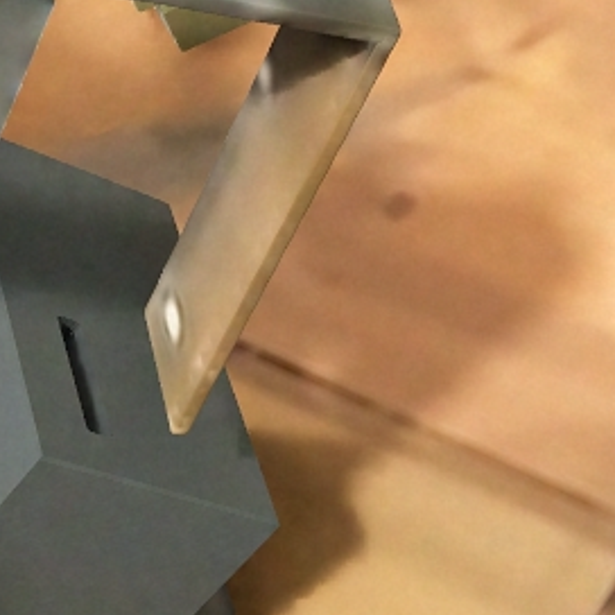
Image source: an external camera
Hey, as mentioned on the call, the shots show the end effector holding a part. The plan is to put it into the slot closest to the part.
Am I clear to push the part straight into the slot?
Not yet. Tilt the part's tail end 9° right and 15° away from the camera, pivoting on its leading end. Move the part 7 mm left and 7 mm away from the camera. Then guide it straight in.

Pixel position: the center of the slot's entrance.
(84, 375)

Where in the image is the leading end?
(164, 372)

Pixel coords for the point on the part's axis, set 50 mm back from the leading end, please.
(335, 68)

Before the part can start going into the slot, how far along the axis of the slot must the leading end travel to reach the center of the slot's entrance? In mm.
12 mm

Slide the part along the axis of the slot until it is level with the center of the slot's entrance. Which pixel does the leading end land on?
(107, 437)

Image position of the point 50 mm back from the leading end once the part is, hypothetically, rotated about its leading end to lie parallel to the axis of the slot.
(428, 70)

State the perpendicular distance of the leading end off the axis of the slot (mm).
10 mm
